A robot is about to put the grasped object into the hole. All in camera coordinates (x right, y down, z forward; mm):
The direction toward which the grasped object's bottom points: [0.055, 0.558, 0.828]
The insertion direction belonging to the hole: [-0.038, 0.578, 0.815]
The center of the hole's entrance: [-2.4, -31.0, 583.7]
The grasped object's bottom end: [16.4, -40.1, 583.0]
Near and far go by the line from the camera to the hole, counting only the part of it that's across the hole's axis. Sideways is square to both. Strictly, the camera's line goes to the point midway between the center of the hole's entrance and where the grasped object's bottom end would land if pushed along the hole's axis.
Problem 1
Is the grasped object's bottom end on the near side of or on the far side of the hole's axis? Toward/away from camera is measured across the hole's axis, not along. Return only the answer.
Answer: far side
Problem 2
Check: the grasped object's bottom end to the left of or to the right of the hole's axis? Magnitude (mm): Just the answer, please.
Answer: right, 18 mm
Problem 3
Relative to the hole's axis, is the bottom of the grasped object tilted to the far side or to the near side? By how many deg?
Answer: far side, 1.7 deg
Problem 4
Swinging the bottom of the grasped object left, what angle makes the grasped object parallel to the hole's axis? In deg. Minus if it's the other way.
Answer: 5.2
